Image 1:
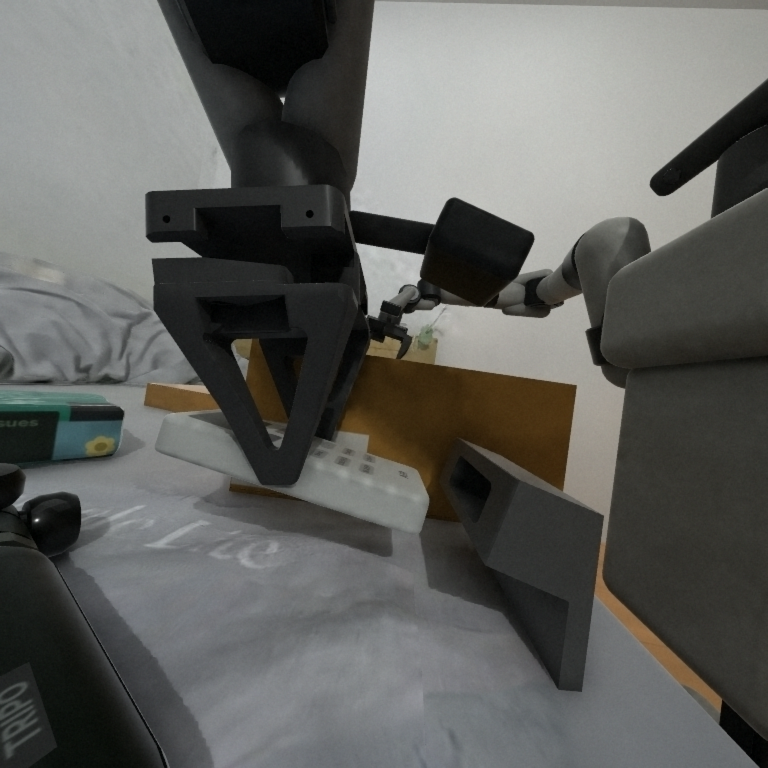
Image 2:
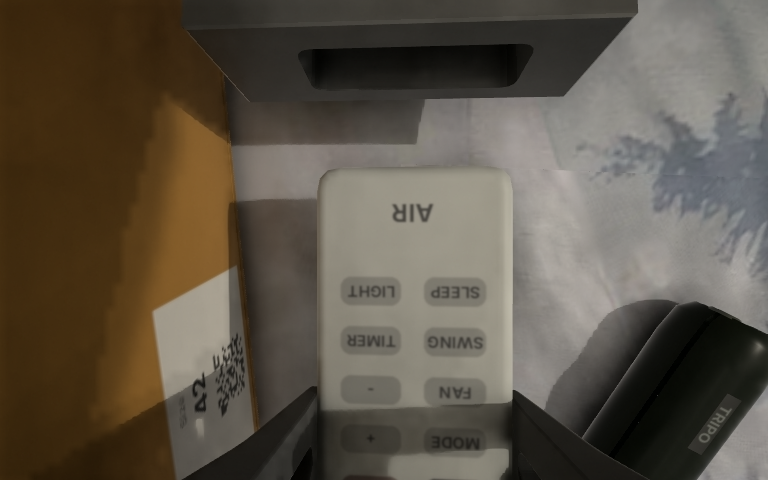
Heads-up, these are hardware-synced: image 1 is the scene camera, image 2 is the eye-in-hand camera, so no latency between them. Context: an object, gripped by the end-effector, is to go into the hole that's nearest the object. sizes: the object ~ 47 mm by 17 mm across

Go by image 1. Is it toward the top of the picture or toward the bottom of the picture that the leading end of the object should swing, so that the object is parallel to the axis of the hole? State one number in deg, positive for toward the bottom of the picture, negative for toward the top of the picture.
5
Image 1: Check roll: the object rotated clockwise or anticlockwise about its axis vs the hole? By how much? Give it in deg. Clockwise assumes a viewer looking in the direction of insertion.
Anticlockwise, 1°
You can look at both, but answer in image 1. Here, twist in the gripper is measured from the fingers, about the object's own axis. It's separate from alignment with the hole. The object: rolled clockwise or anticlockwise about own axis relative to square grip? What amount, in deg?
Anticlockwise, 2°
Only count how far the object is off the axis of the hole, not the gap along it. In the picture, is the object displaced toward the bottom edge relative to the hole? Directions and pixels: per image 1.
Yes
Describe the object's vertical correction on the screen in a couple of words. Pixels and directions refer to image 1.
Move it up
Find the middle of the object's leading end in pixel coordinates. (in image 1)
[420, 498]
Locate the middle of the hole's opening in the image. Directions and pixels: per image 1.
[466, 483]
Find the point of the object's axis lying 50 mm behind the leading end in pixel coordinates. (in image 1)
[324, 467]
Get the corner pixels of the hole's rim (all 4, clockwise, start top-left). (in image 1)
[460, 454], [493, 484], [475, 526], [448, 483]
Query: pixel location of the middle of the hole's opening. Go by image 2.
[413, 70]
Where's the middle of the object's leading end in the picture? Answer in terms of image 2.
[413, 170]
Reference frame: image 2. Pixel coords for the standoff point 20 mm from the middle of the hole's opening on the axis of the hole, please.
[413, 158]
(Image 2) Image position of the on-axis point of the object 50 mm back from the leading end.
[413, 366]
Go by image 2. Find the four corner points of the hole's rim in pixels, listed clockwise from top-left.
[293, 49], [538, 43], [513, 87], [314, 91]
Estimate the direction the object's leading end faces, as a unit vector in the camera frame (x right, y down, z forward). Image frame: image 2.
[0.00, -1.00, 0.00]
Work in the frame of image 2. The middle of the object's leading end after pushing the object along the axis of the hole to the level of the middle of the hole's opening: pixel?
[413, 100]
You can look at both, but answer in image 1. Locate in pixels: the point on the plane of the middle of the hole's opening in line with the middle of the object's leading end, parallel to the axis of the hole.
[454, 512]
